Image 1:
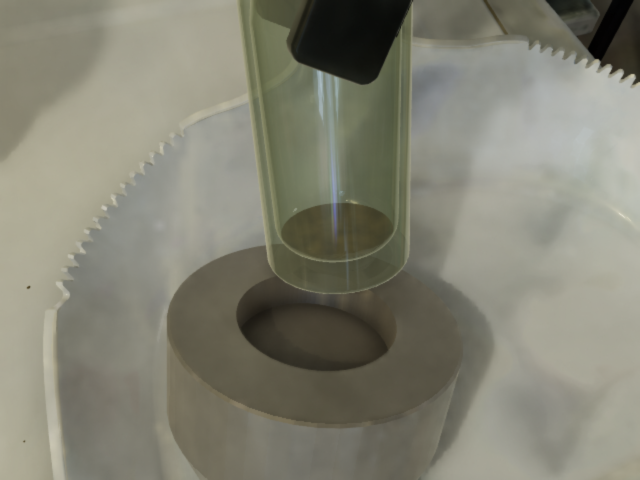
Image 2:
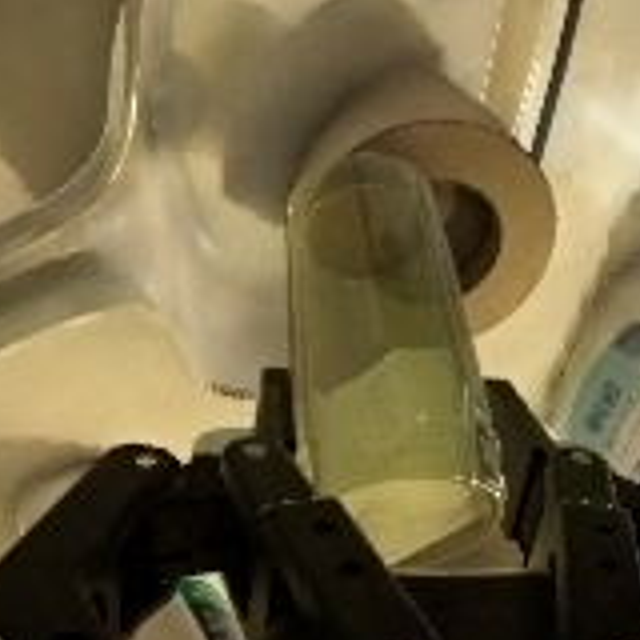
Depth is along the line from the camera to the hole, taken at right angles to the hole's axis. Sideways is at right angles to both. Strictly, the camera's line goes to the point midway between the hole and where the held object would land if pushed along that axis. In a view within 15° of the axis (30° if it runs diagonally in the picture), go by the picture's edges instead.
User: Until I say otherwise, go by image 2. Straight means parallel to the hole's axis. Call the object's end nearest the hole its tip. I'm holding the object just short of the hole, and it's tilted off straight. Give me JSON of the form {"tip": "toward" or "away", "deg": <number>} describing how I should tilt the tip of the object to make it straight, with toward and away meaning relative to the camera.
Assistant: {"tip": "away", "deg": 9}
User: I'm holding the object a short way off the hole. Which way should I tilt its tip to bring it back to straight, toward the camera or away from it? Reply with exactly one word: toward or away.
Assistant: away
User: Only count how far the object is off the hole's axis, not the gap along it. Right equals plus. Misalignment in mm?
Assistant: -17.5 mm
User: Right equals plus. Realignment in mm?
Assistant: 17.5 mm
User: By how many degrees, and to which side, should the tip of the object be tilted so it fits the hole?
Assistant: 5° to the left
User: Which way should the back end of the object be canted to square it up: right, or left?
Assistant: It should be canted right.
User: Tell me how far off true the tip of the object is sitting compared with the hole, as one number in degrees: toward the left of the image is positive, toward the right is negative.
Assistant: -5°
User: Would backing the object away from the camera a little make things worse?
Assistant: No
